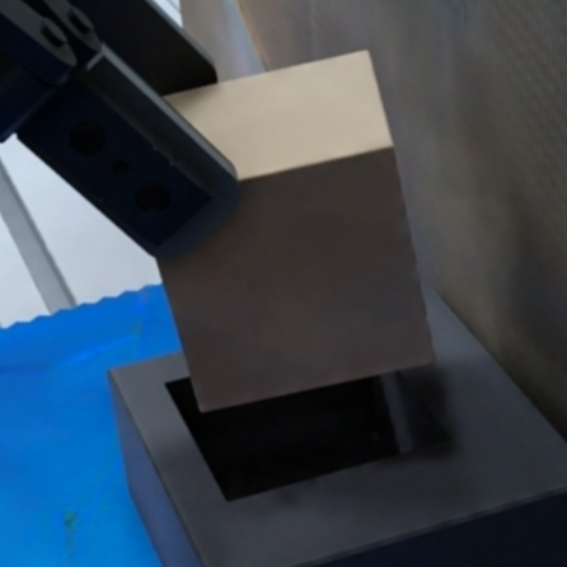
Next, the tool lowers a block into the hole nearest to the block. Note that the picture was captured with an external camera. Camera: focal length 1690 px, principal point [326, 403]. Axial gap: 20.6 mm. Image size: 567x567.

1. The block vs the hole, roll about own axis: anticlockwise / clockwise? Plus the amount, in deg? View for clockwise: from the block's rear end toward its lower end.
clockwise, 15°

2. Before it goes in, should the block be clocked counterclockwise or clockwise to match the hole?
counterclockwise

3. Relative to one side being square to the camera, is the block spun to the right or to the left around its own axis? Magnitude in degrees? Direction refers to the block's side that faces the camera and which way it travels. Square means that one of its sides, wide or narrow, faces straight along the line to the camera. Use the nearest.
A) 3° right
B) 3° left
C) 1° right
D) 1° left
B

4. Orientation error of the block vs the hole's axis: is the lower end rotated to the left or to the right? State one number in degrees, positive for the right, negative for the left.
7

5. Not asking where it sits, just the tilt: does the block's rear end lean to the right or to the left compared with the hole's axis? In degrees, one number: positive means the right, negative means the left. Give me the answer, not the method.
-7

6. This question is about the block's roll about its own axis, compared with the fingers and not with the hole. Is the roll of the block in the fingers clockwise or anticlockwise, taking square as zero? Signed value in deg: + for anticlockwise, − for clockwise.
-3

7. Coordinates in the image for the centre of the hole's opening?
[302, 410]

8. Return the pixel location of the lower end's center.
[310, 327]

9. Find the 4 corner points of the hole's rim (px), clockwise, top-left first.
[163, 383], [368, 329], [452, 439], [227, 502]

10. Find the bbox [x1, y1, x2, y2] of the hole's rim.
[163, 329, 452, 502]

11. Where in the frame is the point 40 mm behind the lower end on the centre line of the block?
[269, 160]

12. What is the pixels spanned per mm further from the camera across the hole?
2.5

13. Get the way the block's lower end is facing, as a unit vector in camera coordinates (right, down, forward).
[0.20, 0.81, 0.54]

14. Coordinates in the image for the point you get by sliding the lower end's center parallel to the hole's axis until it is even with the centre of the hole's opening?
[318, 407]
